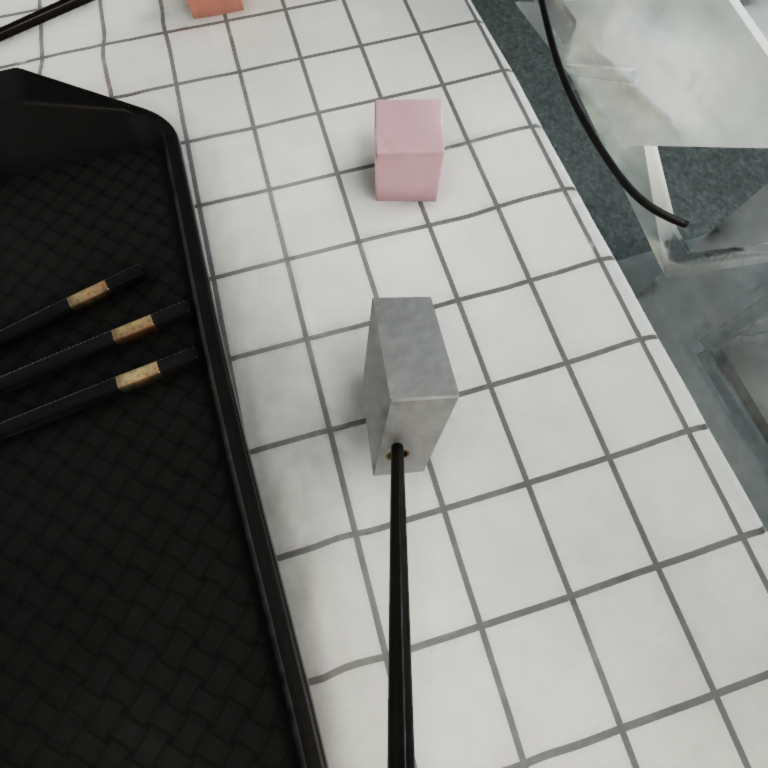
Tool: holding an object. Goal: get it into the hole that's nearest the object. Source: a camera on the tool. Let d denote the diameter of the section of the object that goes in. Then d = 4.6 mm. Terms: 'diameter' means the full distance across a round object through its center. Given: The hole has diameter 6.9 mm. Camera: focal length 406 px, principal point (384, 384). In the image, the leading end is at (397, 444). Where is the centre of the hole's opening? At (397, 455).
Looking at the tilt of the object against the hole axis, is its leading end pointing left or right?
Right
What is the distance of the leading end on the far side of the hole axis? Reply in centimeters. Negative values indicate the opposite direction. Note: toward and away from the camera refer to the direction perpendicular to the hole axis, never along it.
-0.92
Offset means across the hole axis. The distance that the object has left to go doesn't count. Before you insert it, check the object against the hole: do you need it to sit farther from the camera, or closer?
Farther
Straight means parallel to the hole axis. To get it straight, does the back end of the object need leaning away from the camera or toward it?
Away from the camera
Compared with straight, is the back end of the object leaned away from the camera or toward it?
Toward the camera
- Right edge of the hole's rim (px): (407, 453)
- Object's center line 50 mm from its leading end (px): (399, 618)
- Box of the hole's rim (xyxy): [387, 450, 407, 459]
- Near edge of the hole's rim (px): (396, 450)
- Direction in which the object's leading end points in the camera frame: [0.01, -0.79, 0.62]
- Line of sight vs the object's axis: 60°
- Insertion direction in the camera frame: [-0.14, -0.82, 0.56]
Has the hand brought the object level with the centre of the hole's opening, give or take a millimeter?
Yes
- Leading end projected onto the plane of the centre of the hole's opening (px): (397, 443)
